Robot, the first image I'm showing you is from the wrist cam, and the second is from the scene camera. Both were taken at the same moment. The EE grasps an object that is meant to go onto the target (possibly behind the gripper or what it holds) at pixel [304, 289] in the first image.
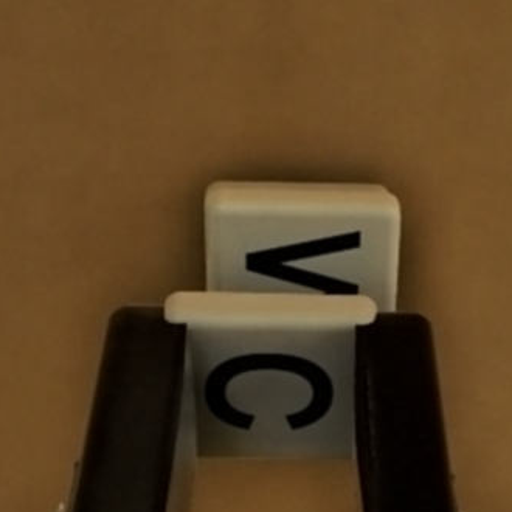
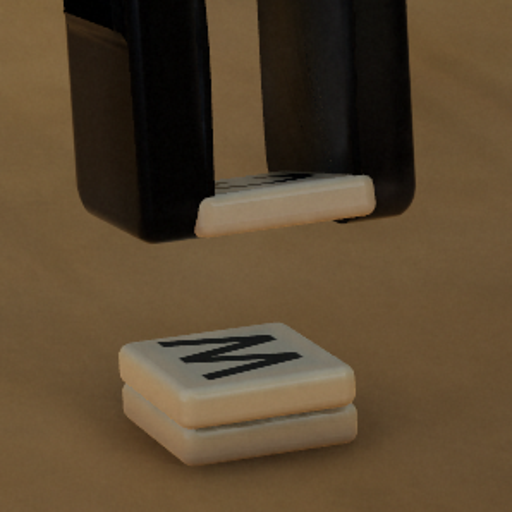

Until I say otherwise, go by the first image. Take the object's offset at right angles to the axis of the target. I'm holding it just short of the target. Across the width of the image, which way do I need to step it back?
To the right.

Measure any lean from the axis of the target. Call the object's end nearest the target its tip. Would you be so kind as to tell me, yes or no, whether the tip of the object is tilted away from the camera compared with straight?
No
